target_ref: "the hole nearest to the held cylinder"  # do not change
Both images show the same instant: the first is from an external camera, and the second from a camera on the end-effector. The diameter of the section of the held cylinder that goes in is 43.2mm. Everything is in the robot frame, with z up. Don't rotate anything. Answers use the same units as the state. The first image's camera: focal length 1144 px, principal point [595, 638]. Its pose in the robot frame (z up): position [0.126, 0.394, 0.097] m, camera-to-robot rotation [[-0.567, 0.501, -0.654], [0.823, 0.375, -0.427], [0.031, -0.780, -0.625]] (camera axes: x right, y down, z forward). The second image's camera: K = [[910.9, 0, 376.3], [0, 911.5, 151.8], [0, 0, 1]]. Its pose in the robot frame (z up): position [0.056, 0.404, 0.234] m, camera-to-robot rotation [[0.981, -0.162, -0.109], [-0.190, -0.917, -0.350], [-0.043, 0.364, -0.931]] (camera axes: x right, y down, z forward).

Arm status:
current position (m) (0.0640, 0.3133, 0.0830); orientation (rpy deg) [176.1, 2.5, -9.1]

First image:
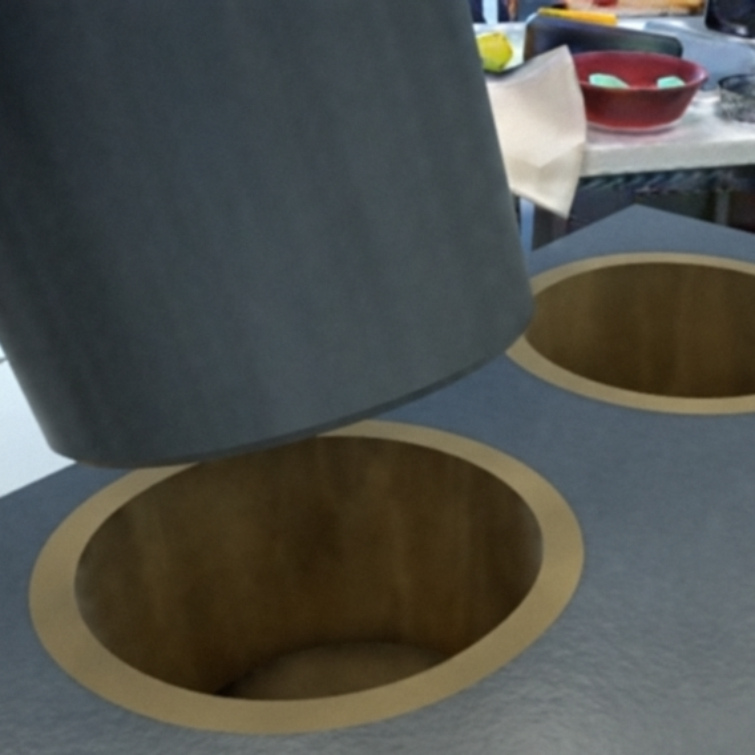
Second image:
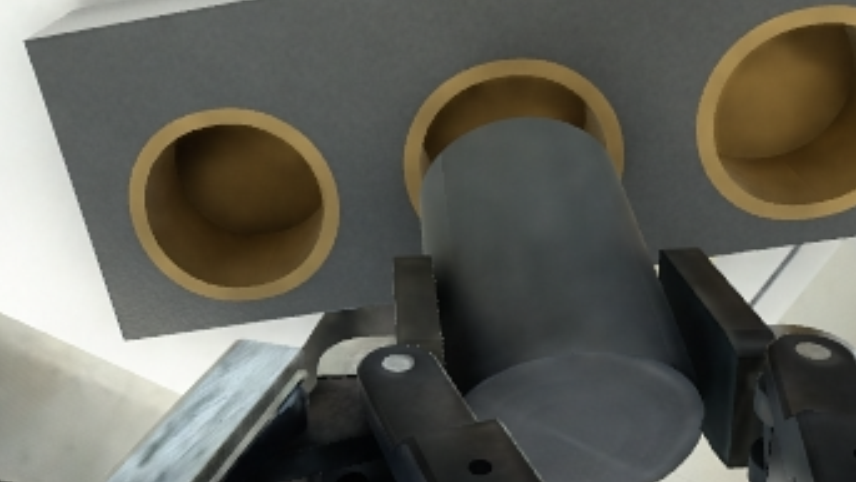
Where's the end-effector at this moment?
(0.0640, 0.3133, 0.0830)
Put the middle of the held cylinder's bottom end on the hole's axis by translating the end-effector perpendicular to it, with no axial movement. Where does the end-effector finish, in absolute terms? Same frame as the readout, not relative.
(0.0648, 0.3127, 0.0830)
